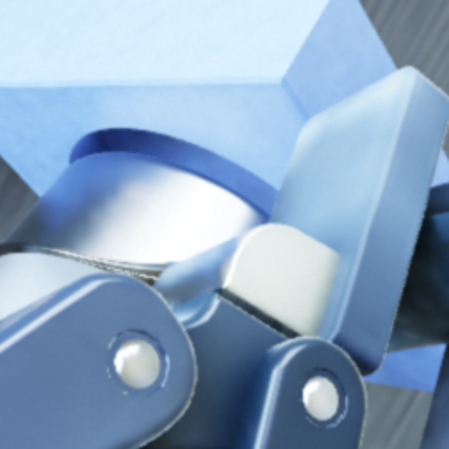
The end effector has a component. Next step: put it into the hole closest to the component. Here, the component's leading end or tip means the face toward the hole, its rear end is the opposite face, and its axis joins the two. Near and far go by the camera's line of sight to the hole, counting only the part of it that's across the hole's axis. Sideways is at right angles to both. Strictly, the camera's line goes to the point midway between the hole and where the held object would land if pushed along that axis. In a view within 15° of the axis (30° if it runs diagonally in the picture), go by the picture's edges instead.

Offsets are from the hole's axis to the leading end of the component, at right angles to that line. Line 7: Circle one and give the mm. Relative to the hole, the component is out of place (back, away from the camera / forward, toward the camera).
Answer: Back, away from the camera, 3.0 mm
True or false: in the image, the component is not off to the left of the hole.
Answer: False
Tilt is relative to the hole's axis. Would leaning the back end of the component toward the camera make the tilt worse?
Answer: Yes
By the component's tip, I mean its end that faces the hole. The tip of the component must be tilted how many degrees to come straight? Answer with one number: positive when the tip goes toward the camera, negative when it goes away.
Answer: +2°
